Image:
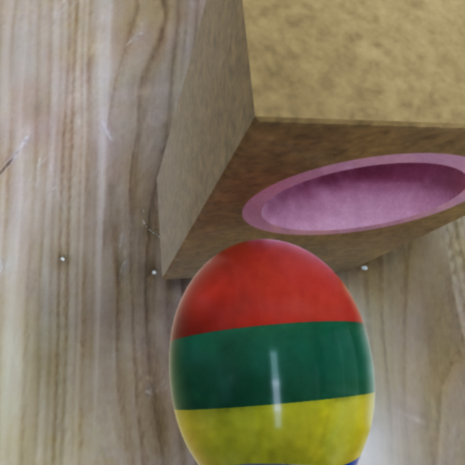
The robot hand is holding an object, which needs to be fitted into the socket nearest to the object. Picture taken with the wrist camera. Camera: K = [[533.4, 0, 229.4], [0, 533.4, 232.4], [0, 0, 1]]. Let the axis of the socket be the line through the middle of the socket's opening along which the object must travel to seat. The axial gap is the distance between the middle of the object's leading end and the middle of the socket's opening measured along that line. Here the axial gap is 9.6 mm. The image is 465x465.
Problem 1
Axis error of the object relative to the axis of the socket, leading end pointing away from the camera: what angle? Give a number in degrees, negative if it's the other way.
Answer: -1
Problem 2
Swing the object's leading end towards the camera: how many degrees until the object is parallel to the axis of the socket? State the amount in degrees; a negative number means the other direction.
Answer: -1
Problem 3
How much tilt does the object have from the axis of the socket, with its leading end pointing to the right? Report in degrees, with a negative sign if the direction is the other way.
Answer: -1
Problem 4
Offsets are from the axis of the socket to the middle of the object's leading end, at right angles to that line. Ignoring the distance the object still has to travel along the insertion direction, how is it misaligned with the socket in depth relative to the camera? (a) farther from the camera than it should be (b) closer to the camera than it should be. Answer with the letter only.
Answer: b
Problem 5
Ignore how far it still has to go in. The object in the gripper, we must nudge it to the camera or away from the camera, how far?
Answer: Away from the camera, 6.6 mm.
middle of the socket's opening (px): (360, 202)
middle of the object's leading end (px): (254, 241)
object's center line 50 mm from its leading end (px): (275, 416)
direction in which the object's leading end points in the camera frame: [-0.10, -0.96, 0.24]
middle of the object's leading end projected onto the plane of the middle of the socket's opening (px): (251, 210)
